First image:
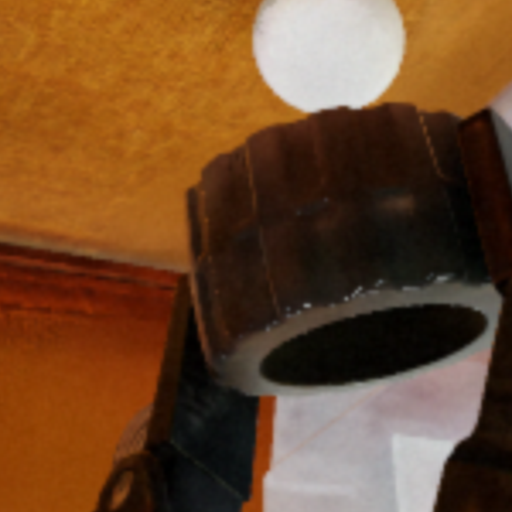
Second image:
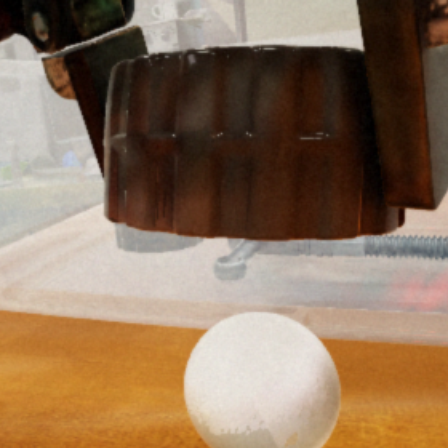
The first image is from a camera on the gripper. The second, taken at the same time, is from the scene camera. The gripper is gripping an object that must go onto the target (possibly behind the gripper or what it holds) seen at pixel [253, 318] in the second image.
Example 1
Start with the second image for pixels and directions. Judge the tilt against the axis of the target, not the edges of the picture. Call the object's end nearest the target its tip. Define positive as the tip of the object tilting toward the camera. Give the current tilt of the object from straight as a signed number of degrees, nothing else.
4
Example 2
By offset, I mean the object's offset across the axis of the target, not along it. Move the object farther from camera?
Yes
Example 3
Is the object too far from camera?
No
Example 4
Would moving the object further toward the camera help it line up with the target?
No
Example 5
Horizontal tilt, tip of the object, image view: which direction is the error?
Left
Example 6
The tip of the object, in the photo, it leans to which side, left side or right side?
left
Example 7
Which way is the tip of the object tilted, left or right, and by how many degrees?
Left, 7 degrees
